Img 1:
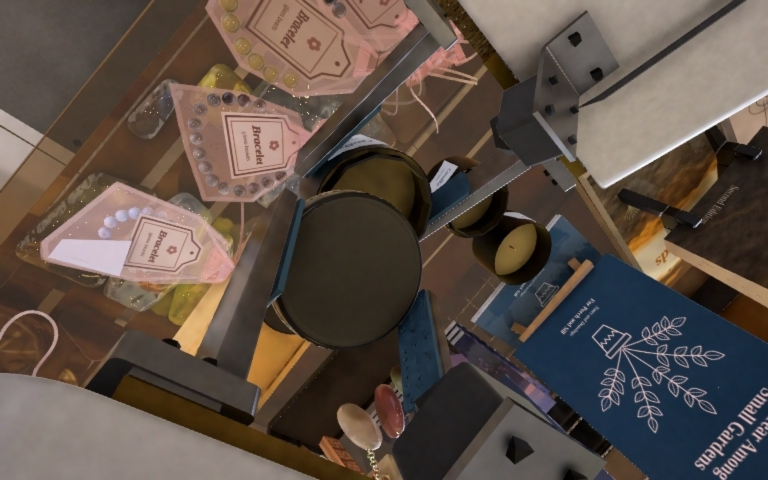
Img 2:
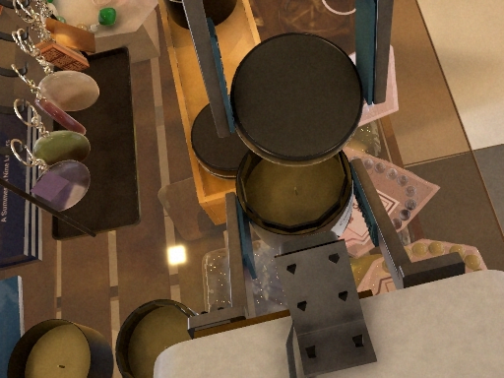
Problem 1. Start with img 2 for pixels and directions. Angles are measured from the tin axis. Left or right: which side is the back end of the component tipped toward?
Right

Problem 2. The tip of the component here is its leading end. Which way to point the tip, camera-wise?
Toward the camera.

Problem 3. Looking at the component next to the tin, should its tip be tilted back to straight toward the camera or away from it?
Its tip should be tilted back toward the camera.

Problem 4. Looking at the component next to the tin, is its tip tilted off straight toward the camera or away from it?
Its tip is tilted off away from the camera.

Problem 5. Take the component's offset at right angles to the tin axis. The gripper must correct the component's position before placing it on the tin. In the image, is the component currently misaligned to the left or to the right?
To the right

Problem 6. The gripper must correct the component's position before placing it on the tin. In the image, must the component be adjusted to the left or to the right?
To the left

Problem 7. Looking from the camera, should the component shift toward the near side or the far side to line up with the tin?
Near side

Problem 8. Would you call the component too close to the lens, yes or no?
No

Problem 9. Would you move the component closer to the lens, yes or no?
Yes
